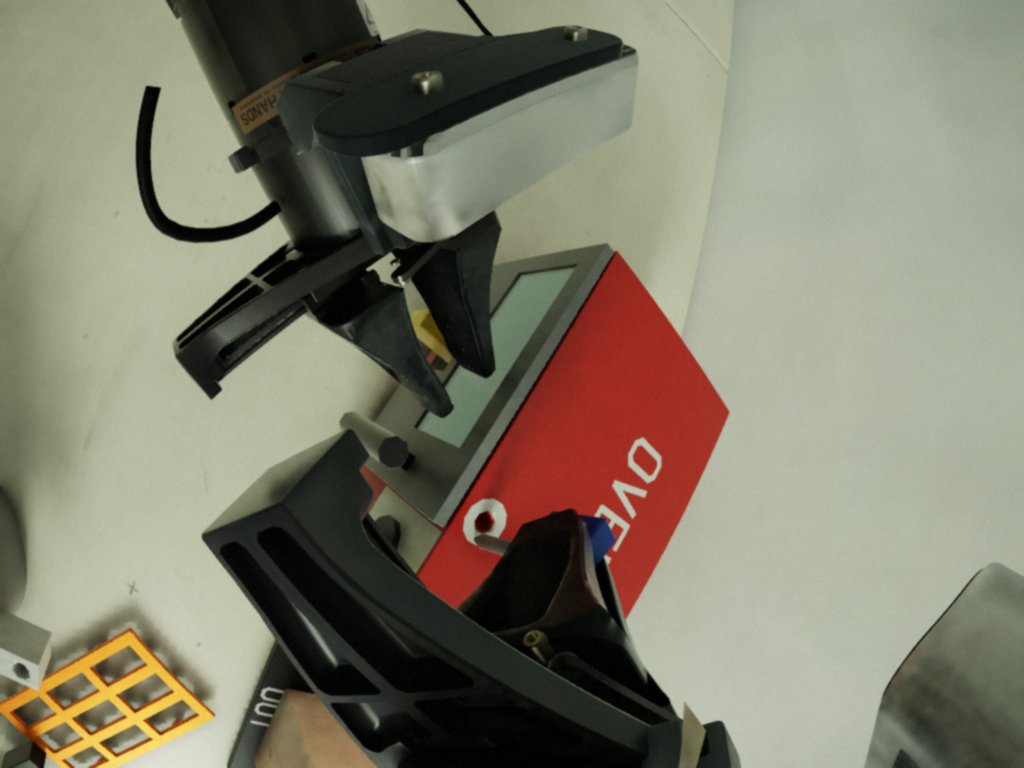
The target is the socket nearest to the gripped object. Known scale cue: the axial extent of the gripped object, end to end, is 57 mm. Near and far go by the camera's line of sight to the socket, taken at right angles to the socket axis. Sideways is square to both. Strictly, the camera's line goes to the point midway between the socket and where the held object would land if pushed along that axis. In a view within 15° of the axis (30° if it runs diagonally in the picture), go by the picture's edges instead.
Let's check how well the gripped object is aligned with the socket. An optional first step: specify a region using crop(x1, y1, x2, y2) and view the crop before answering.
crop(430, 490, 530, 590)
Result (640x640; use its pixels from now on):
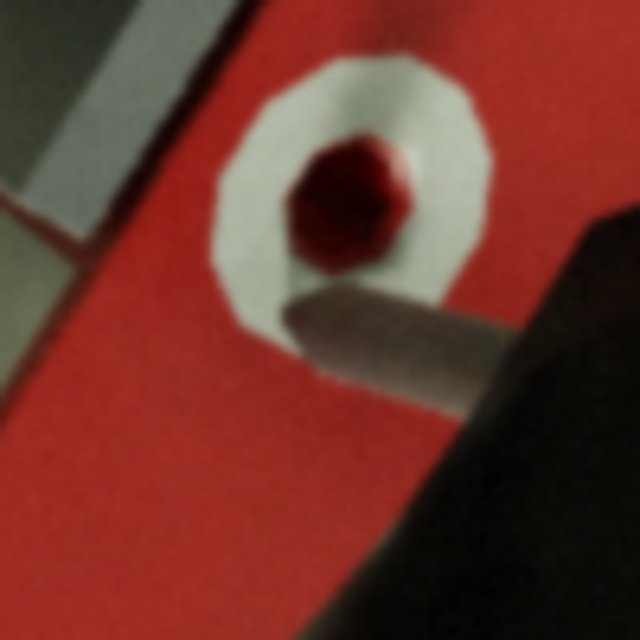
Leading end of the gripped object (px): (292, 314)
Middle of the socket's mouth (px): (354, 207)
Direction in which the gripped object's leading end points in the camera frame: [-0.63, 0.09, 0.78]
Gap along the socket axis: 1.0 mm
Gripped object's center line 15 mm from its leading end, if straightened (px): (421, 406)
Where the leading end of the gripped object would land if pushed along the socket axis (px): (284, 308)
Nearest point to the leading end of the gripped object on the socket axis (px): (363, 213)

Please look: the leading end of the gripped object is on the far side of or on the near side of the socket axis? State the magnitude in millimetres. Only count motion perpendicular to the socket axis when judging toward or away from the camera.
0.0 mm

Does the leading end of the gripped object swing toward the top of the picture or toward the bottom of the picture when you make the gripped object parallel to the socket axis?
Up

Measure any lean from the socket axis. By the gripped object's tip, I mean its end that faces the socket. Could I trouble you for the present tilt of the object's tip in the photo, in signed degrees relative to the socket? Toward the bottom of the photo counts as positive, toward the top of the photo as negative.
+11°
